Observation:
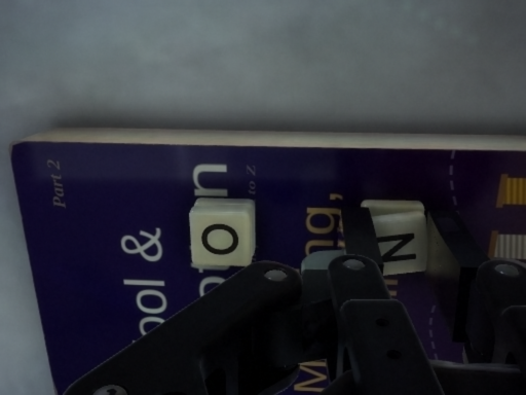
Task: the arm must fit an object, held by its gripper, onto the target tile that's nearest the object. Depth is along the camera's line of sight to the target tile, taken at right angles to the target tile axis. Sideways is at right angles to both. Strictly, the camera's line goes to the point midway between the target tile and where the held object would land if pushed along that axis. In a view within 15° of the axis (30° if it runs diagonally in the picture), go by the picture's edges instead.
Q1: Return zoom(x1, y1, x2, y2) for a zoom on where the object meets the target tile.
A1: zoom(290, 150, 440, 300)
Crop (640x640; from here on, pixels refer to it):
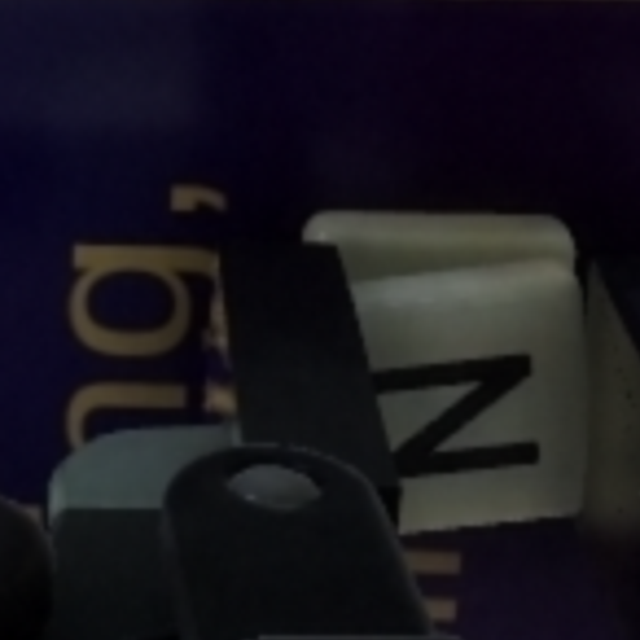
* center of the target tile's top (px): x=434, y=354
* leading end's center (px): x=447, y=388
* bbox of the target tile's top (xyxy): [293, 230, 582, 474]
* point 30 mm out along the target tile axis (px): x=506, y=566
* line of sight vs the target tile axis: 27°
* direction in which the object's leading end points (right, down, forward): [0.09, -0.38, 0.92]
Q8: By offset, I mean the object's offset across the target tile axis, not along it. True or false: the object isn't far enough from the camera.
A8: False
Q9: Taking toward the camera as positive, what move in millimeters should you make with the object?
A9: 2.4 mm
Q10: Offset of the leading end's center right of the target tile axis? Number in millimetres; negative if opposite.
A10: +0.1
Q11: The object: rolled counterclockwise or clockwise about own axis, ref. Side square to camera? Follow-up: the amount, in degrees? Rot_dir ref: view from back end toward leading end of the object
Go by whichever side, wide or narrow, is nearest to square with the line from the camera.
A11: clockwise, 10°
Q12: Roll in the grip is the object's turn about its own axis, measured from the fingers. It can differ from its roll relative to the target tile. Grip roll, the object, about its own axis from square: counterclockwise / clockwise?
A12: counterclockwise
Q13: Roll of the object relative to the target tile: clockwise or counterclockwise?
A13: counterclockwise
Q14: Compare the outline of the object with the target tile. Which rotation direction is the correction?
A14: Clockwise
